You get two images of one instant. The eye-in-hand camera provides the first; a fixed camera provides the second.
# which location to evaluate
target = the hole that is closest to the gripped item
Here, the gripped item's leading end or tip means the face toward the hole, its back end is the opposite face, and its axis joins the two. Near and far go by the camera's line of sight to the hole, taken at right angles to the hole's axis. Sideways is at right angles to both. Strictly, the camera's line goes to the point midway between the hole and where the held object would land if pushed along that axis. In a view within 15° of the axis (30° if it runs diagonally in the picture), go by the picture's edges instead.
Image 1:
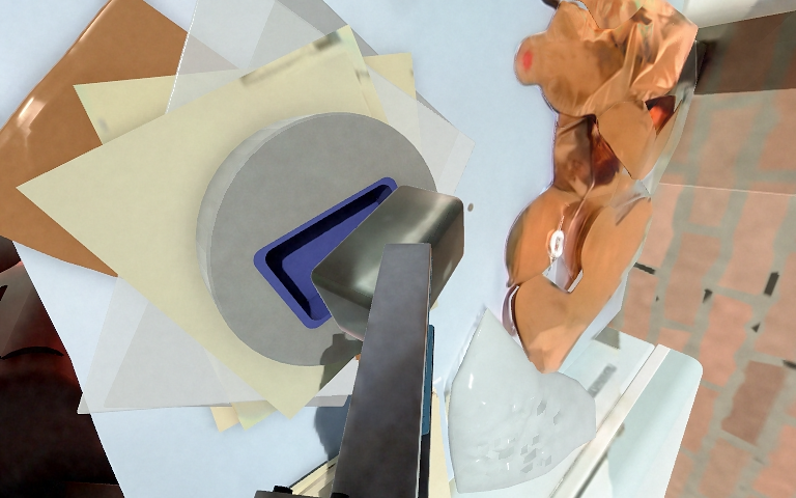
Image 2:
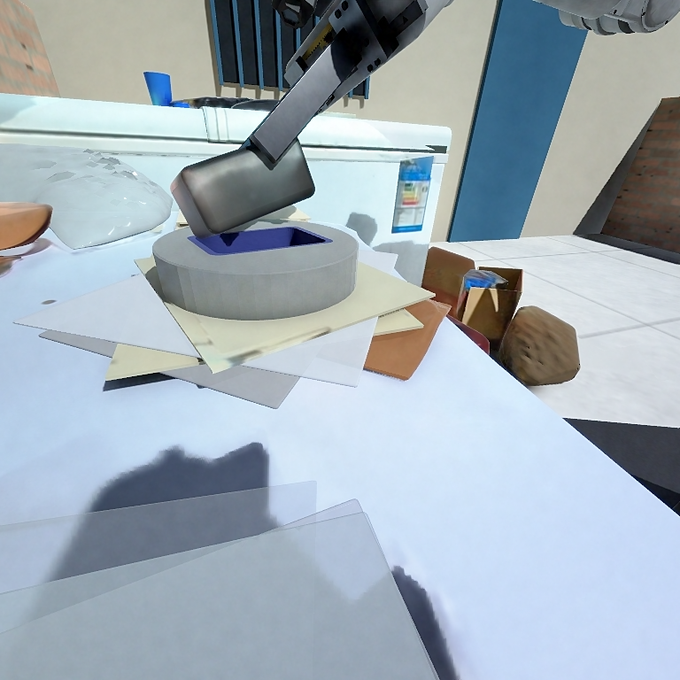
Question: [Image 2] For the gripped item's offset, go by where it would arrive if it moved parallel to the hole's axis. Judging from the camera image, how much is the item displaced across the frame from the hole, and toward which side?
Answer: 2 mm toward the left
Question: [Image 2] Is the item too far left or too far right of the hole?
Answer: left
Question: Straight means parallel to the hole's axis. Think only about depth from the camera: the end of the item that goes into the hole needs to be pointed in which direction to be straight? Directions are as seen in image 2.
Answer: Away from the camera
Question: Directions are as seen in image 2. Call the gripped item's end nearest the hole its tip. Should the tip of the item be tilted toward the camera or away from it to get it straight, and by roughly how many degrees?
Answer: Away from the camera, 10°
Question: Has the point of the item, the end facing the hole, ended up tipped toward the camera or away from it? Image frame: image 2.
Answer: Toward the camera
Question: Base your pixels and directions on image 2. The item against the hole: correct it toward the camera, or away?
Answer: away
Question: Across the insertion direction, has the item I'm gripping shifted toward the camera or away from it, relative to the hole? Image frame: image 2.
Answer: It has shifted toward the camera.
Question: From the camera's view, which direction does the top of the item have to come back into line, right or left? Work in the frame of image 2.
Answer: Right
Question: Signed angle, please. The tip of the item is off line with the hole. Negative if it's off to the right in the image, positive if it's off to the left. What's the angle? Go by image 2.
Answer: -20°
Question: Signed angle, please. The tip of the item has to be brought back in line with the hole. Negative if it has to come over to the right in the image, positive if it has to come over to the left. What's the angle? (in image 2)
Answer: 20°
